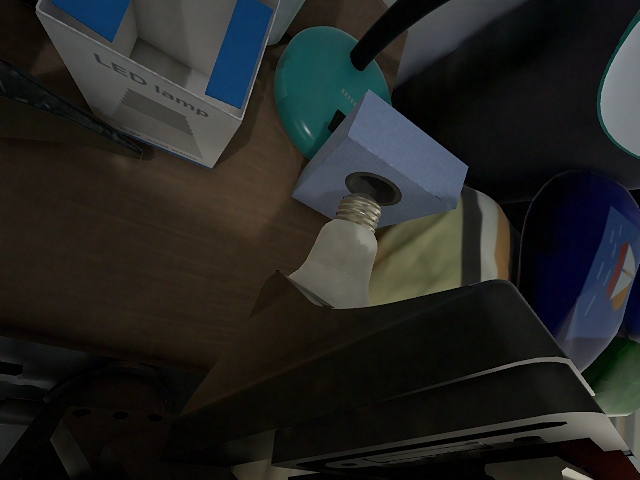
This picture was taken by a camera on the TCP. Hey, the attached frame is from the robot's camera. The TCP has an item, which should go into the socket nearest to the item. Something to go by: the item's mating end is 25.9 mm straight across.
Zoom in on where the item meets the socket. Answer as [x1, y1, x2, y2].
[190, 100, 430, 340]
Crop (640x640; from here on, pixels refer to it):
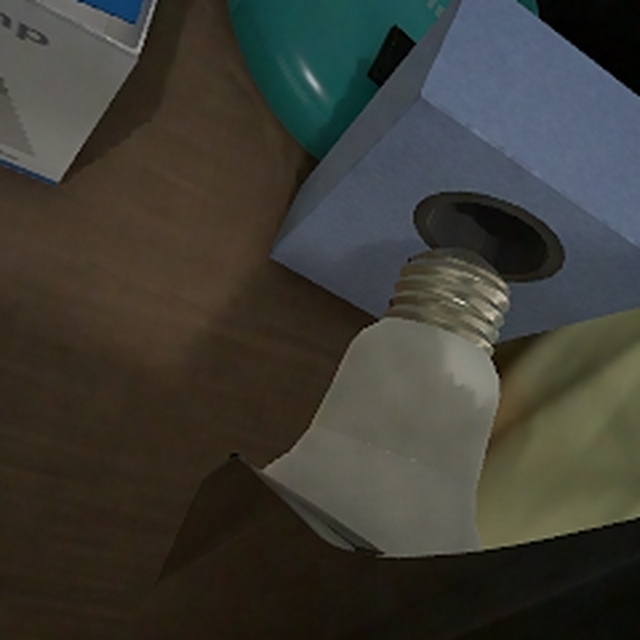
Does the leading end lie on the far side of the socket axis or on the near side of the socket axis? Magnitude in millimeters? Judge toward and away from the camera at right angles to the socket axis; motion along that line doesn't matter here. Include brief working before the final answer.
Leading end at (466, 255), socket at (486, 240)
Gap along the axis ≈ 9.7 mm
Pushed straight in, it lands at (480, 220)
Its miss has a component of 16.9 px to the near side
Scale that way ≈ 2.15 px/mm
Offset = 16.9 / 2.15 = 7.9 mm
Answer: near side, 7.9 mm
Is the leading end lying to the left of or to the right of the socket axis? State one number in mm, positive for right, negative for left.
-3.0
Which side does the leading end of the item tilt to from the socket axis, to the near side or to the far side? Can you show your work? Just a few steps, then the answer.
If it were straight, the item would be seen about 63° from end-on
It's seen about 69° from end-on
Its back end leans 69 - 63 = 6° to the far side, so its leading end points to the near side
Answer: near side
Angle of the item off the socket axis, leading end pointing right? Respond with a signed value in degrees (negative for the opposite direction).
-2
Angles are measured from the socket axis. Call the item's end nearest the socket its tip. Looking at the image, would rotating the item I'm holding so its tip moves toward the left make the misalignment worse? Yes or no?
Yes
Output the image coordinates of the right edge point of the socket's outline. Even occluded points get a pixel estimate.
(546, 263)
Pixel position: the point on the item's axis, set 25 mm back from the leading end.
(429, 356)
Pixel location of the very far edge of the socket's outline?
(474, 267)
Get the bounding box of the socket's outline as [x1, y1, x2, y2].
[427, 201, 549, 274]
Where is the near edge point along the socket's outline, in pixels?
(499, 208)
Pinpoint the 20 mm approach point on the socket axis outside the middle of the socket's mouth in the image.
(457, 311)
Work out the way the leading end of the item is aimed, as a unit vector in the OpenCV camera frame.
[0.36, -0.92, 0.14]
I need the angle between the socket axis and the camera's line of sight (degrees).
61 degrees
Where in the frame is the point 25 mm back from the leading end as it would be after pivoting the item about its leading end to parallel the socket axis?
(427, 352)
